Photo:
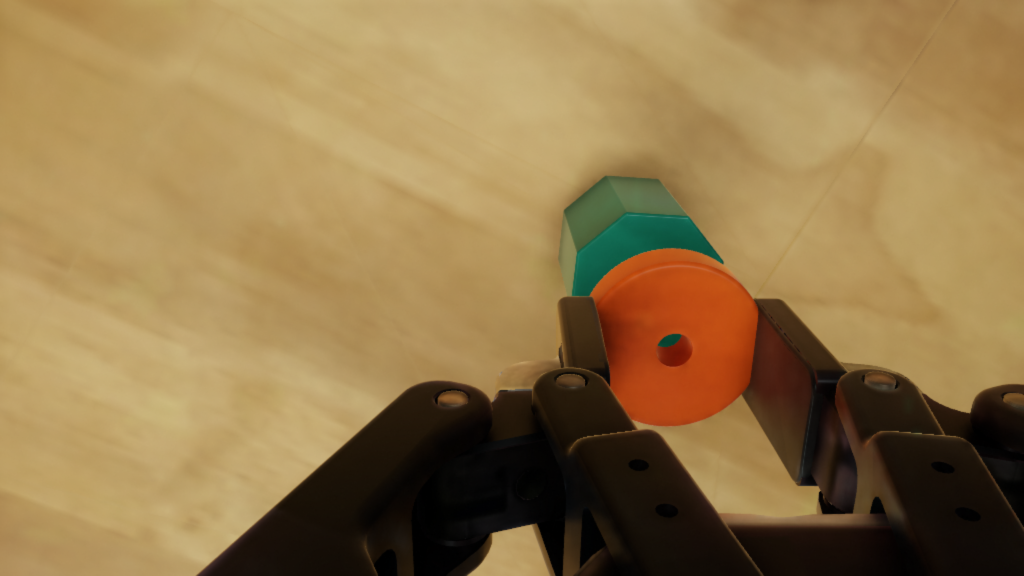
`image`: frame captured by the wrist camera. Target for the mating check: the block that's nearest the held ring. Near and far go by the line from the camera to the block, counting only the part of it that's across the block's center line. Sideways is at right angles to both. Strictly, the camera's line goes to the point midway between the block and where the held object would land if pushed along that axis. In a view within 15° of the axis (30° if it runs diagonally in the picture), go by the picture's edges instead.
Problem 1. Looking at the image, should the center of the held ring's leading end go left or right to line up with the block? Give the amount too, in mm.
0.6 mm right
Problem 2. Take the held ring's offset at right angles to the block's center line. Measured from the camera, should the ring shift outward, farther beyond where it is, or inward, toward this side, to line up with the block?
Outward
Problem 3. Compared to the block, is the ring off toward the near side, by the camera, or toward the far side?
Toward the near side, 3.0 mm.
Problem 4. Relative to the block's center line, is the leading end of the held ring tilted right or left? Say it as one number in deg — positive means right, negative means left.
1
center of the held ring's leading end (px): (664, 329)
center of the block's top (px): (646, 286)
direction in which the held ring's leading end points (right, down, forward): [-0.01, -0.35, 0.94]
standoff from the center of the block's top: 30.9 mm
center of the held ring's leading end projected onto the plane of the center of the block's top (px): (639, 277)
